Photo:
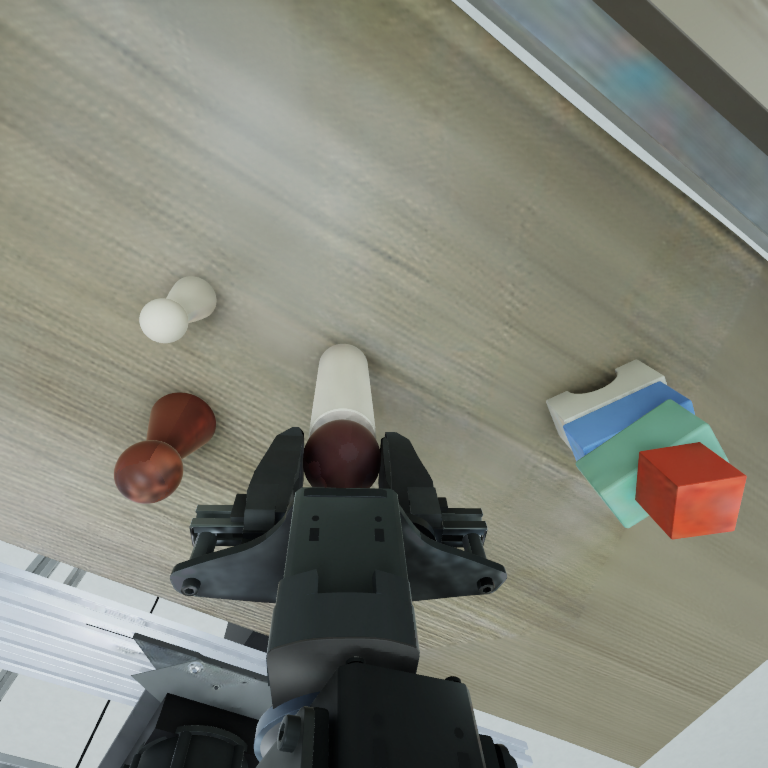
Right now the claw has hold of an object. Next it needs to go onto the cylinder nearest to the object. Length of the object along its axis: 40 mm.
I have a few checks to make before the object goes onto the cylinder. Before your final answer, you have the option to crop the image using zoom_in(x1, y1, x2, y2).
zoom_in(270, 360, 420, 510)
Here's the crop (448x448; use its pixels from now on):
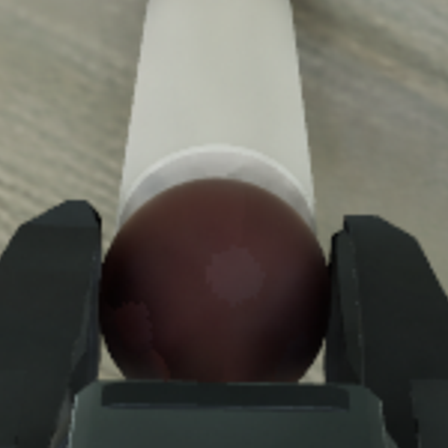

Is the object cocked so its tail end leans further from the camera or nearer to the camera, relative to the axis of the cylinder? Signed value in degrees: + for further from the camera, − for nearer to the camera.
-1.1

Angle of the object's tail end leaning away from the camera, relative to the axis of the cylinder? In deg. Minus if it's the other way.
-1.1

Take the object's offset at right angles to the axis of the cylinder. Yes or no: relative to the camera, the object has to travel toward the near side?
Yes

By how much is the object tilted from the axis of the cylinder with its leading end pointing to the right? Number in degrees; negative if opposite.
0.1

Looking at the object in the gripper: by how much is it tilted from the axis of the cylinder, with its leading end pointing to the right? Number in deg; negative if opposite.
0.1

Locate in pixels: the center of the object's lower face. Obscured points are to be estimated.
(216, 264)

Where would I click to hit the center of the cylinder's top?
(216, 241)

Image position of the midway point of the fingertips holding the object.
(215, 275)

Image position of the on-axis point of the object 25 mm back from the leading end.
(214, 359)

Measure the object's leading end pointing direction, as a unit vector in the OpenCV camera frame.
[-0.07, -0.37, 0.93]

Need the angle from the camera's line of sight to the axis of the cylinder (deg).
29.3 degrees

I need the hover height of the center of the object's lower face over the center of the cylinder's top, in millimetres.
1 mm

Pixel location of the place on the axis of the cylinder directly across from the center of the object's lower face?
(216, 244)

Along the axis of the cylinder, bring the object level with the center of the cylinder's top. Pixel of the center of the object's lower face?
(216, 261)

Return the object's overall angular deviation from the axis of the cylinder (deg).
1.2 degrees
